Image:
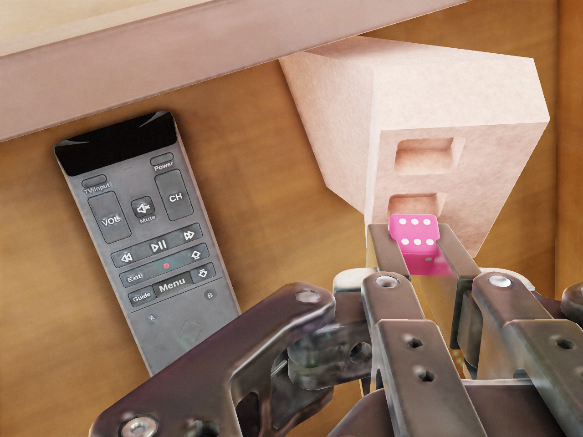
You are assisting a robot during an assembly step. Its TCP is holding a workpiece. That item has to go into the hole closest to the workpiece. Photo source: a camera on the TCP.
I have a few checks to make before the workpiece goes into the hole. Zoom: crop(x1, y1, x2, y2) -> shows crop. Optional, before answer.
crop(300, 140, 460, 300)
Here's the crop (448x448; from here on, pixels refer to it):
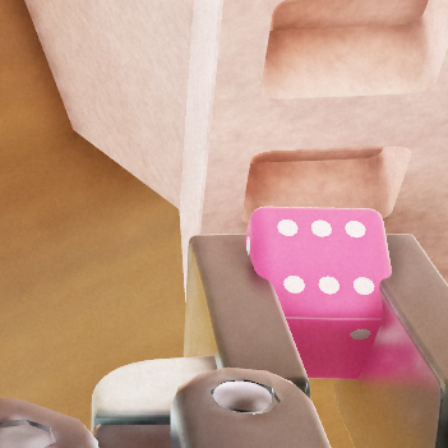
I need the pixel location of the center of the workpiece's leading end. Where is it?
(305, 238)
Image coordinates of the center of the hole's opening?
(323, 187)
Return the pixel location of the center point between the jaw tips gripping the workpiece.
(294, 312)
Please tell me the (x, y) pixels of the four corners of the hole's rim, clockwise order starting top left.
(251, 151), (414, 145), (389, 220), (240, 225)
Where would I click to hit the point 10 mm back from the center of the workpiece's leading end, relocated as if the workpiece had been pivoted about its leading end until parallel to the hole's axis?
(314, 323)
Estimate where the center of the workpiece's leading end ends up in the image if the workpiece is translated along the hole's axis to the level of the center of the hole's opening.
(298, 174)
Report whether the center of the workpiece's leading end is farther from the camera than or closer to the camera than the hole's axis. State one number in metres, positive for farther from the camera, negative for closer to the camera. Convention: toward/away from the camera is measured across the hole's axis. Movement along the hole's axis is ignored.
-0.0036
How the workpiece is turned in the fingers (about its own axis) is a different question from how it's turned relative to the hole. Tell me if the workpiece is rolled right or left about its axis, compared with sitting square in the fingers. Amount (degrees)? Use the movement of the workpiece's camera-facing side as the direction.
2° right
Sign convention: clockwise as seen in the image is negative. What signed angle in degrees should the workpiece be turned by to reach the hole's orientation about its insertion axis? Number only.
5
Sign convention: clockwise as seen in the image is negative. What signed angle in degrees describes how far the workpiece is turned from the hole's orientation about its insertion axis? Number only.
-5
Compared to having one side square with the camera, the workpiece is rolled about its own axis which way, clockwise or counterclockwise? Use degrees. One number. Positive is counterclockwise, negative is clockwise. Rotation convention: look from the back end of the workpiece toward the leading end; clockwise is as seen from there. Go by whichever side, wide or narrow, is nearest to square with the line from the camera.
-15
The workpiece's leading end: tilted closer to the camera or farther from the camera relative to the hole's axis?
Farther
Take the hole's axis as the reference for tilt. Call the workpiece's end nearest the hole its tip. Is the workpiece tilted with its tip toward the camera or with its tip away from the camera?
It's tilted 8° with its tip away from the camera.
